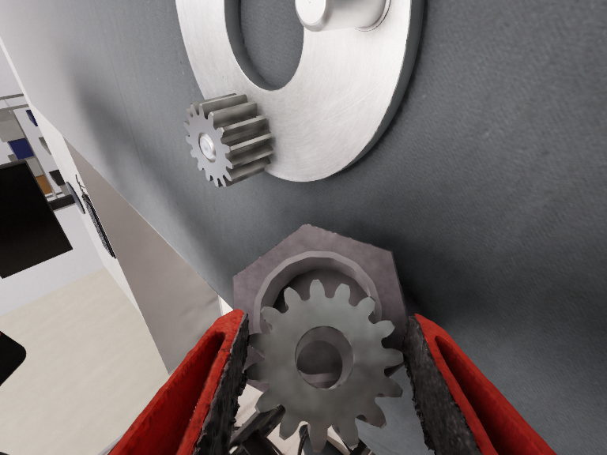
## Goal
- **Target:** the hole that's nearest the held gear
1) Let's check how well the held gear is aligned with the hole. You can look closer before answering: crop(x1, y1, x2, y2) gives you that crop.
crop(200, 105, 550, 455)
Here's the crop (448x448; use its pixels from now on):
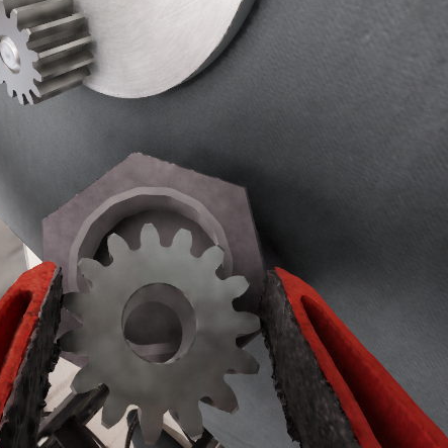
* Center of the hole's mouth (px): (147, 263)
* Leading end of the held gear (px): (153, 332)
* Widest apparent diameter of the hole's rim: 152 px
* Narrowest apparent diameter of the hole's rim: 145 px
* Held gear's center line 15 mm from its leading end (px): (156, 326)
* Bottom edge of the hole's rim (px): (148, 345)
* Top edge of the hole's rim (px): (146, 194)
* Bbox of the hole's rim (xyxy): [76, 194, 222, 344]
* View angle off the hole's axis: 14.7 degrees
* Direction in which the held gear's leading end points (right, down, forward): [-0.01, 0.45, 0.89]
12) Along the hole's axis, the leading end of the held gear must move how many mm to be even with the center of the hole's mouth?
Can't tell exactly when looking along the axis: probably 0 to 10 mm. A look from the side would settle it.
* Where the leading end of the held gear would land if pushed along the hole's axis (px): (157, 333)
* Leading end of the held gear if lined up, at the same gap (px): (142, 258)
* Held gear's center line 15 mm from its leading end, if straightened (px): (143, 328)
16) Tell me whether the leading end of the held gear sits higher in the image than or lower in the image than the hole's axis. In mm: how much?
19 mm lower
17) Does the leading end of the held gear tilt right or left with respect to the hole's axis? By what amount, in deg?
11.6 degrees left
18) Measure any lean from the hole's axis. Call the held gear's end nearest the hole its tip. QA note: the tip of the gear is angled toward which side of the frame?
Left
